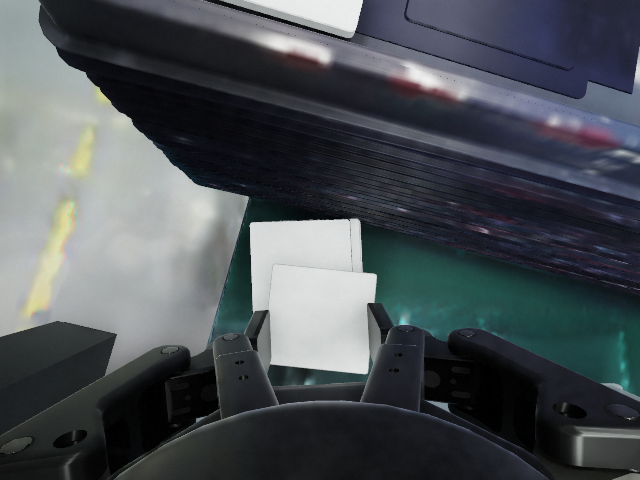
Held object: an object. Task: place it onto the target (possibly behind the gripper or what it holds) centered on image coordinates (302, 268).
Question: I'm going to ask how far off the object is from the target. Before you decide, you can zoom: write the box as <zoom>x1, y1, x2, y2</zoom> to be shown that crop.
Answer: <zoom>210, 170, 500, 460</zoom>
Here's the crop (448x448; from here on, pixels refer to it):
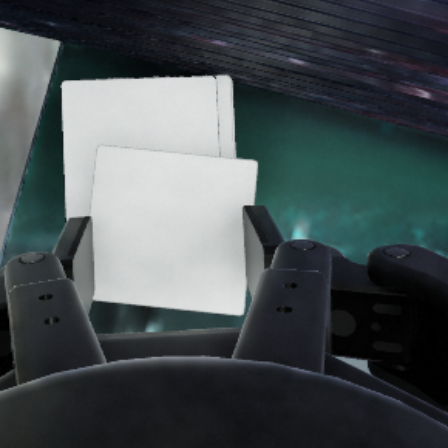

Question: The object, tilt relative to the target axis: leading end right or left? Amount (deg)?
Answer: Hard to tell from this view: somewhere between 1 degree right and 32 degrees right. I'd look again from closer, or from another side.

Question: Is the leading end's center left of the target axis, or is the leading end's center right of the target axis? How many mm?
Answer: 7.7 mm right

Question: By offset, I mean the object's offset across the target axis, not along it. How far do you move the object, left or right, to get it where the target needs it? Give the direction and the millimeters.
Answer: 7.7 mm left

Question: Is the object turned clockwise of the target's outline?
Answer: Yes.

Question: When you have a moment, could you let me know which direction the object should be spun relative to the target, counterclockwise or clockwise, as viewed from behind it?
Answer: Counterclockwise

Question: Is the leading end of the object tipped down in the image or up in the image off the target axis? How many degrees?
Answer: Can't tell exactly from this view: probably between 26 degrees up and 4 degrees down. I'd look again from closer, or from another side.

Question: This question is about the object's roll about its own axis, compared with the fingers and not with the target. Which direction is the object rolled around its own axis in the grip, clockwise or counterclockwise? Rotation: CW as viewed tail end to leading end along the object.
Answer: clockwise

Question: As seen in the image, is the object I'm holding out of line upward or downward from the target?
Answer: downward
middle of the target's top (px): [142, 151]
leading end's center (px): [169, 228]
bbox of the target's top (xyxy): [59, 74, 224, 232]
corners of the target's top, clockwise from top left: [59, 79], [217, 74], [224, 222], [64, 232]
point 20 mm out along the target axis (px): [148, 153]
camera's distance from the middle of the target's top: 18.0 cm
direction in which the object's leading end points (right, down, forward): [0.00, 0.05, 1.00]

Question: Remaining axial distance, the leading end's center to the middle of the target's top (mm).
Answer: Can't tell exactly when looking along the axis: probably 0 to 19 mm. A side view would help.
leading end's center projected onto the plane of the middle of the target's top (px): [168, 226]
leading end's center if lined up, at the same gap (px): [143, 152]
